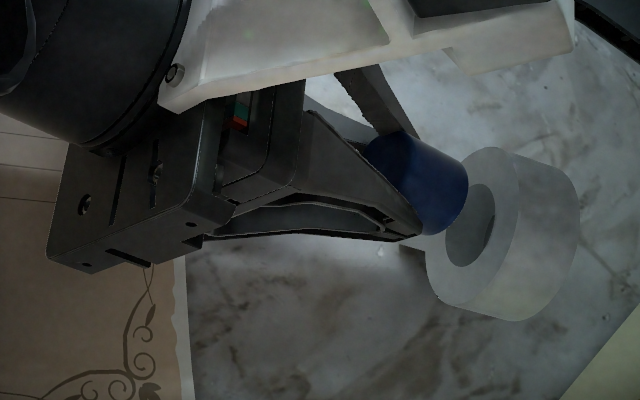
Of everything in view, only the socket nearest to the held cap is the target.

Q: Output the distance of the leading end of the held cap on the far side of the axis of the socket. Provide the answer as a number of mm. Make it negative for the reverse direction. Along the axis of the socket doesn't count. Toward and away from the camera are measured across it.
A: -0.4

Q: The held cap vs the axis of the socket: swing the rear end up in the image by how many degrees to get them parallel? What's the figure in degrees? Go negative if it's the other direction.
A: -7.0

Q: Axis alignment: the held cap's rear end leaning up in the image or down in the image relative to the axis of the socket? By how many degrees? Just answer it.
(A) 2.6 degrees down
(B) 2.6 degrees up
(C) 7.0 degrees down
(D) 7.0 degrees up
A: D

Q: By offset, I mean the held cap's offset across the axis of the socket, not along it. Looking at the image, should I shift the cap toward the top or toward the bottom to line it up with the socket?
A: Shift it toward the bottom of the image.

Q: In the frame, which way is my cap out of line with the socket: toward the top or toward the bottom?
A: top

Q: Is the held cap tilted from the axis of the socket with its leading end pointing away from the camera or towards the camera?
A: away
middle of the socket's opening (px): [469, 225]
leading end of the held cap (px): [437, 196]
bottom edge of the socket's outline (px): [456, 266]
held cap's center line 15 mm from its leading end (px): [404, 179]
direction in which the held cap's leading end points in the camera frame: [0.74, 0.34, 0.58]

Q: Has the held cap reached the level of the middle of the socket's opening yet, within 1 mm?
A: no
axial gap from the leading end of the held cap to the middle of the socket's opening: 14.5 mm
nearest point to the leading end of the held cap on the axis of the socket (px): [431, 213]
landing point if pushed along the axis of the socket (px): [475, 208]
